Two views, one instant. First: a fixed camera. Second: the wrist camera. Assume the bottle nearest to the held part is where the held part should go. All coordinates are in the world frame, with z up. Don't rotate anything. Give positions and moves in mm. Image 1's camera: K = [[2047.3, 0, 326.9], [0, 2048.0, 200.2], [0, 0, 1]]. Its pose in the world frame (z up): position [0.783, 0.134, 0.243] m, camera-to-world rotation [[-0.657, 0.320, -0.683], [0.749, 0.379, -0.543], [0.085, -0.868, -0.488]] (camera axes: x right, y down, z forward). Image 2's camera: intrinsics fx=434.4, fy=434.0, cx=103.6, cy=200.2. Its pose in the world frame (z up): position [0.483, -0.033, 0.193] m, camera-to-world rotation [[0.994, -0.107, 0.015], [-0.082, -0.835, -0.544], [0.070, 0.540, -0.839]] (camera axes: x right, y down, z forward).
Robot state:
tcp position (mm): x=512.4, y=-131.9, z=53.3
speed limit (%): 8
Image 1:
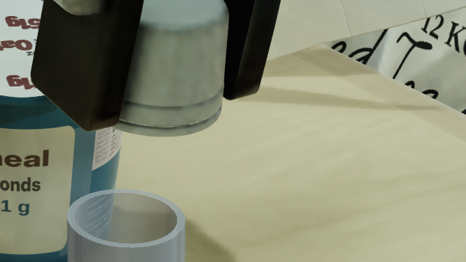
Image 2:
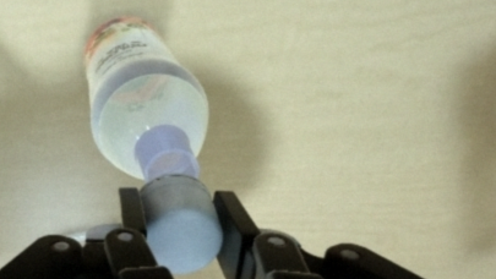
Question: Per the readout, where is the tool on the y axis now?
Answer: -131.9 mm
